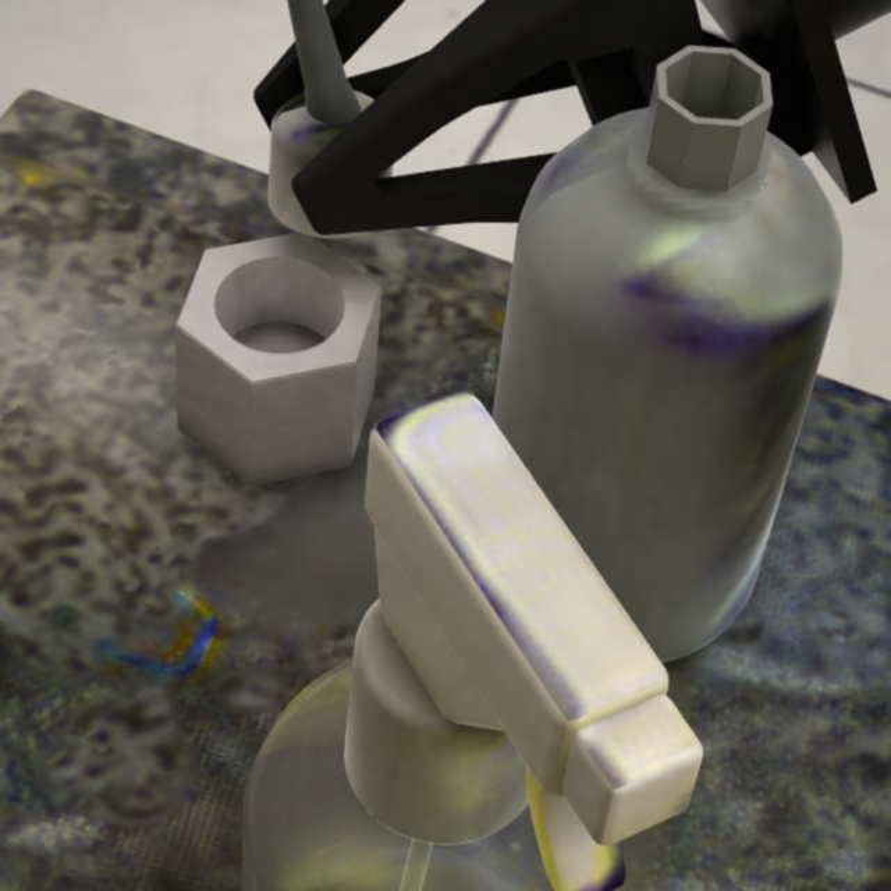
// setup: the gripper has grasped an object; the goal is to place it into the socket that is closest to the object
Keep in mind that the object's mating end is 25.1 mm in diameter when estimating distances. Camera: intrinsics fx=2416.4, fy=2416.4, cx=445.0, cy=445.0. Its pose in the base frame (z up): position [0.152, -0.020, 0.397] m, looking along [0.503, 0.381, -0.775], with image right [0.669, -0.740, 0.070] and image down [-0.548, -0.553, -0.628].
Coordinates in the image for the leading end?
(328, 201)
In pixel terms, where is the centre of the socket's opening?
(279, 304)
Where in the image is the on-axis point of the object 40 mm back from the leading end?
(341, 35)
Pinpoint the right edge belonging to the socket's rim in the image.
(345, 307)
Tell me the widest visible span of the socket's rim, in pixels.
131 px
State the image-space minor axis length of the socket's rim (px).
96 px
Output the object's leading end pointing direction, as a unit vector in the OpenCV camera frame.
[-0.09, 0.74, 0.66]
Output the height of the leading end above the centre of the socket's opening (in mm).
9.0 mm
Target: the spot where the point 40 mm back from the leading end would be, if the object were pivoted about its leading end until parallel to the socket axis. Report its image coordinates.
(335, 54)
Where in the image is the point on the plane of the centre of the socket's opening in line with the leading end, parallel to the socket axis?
(327, 232)
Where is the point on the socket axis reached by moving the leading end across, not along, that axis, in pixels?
(280, 274)
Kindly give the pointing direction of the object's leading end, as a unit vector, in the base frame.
[-0.13, -0.09, -0.99]
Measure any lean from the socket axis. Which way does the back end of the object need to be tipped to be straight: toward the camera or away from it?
The back end needs to be tipped toward the camera.
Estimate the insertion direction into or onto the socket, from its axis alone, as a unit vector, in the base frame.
[0.00, 0.00, -1.00]
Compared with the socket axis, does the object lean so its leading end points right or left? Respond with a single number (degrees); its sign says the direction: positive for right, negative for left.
-1
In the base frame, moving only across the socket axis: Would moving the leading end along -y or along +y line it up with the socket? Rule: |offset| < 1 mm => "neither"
-y
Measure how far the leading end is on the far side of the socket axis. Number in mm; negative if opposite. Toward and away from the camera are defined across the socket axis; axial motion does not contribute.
+20.8
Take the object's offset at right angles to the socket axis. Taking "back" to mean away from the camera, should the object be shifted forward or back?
forward
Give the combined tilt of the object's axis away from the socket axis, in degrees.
9°
